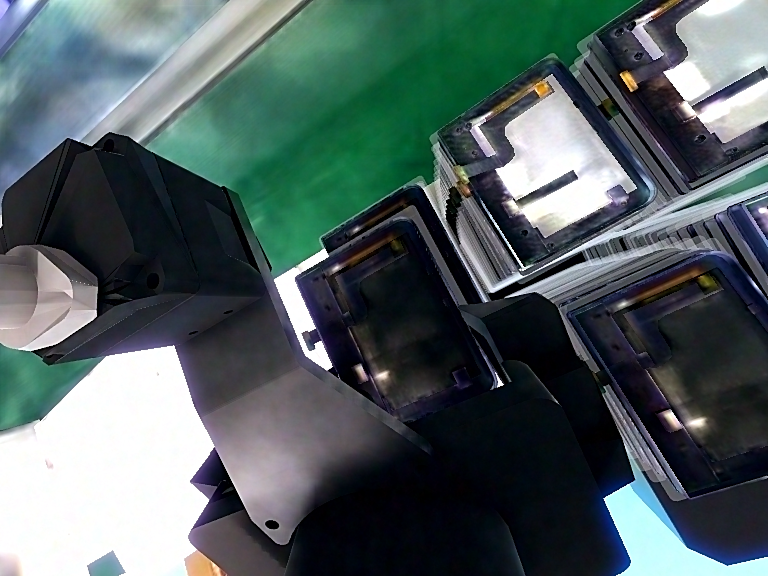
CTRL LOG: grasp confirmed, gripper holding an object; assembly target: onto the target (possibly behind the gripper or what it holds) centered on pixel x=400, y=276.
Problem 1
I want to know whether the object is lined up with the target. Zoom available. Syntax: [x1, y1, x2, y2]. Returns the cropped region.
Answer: [210, 130, 650, 570]
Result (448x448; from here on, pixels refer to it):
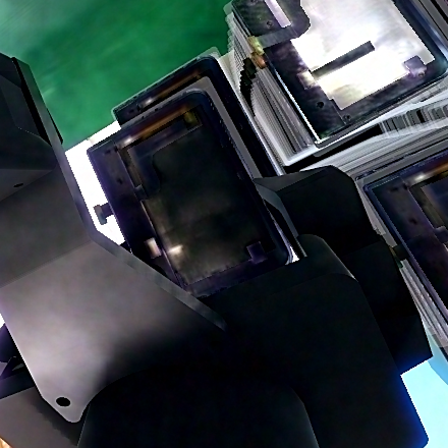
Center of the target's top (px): (193, 149)
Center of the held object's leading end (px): (184, 200)
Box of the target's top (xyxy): [111, 48, 292, 248]
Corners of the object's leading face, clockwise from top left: (82, 148), (207, 75), (309, 266), (161, 324)
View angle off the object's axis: 14.0°
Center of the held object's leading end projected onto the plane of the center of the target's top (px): (191, 196)
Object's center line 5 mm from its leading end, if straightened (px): (182, 201)
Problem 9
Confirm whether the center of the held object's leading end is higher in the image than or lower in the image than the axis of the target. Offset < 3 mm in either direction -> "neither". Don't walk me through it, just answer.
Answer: Lower
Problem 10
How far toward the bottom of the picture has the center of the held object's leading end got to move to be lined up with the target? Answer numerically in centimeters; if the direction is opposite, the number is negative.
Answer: -3.53
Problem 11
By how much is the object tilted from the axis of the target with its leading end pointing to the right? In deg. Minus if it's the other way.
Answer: -0.6
